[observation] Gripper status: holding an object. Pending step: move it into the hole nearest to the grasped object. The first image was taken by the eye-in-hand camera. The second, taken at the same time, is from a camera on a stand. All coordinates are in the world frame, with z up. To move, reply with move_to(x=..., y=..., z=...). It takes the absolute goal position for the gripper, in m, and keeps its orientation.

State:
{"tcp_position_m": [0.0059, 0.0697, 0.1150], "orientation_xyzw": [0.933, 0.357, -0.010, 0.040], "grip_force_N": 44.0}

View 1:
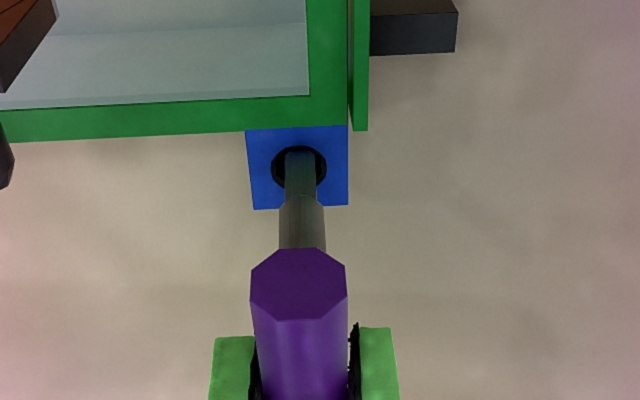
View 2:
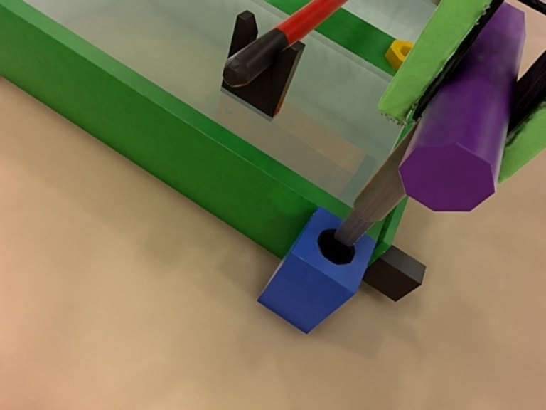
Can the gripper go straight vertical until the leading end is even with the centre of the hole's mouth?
move_to(x=0.0059, y=0.0697, z=0.1132)
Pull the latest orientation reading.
[0.933, 0.357, -0.010, 0.040]
